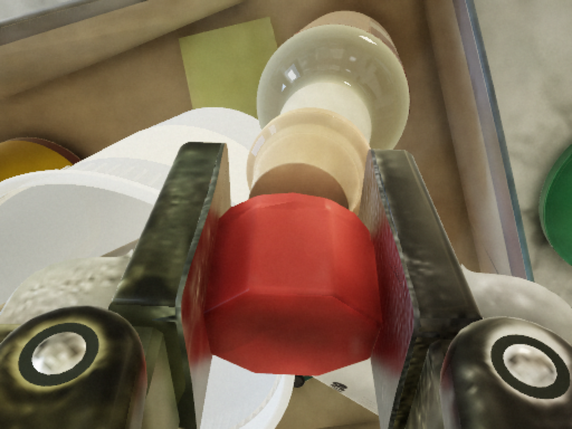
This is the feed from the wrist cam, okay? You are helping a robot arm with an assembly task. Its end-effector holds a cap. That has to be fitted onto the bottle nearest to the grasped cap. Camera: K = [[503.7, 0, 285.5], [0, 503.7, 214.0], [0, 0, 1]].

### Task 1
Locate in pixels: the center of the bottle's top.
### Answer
[297, 211]

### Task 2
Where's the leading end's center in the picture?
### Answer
[290, 247]

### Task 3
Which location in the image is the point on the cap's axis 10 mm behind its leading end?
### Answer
[289, 306]

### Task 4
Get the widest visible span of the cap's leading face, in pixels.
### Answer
160

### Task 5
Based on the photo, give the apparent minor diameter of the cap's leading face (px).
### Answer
98

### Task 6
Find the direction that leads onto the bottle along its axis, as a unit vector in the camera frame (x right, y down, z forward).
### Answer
[0.15, -0.41, 0.90]

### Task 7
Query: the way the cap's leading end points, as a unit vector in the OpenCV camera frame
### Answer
[0.03, -0.76, 0.65]

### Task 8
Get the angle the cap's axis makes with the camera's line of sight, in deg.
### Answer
53

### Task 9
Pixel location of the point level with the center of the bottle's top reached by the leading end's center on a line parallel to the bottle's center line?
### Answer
[300, 212]

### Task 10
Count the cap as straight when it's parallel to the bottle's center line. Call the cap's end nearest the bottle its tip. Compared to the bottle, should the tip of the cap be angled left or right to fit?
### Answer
Right.

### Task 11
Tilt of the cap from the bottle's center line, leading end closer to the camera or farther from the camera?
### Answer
Closer
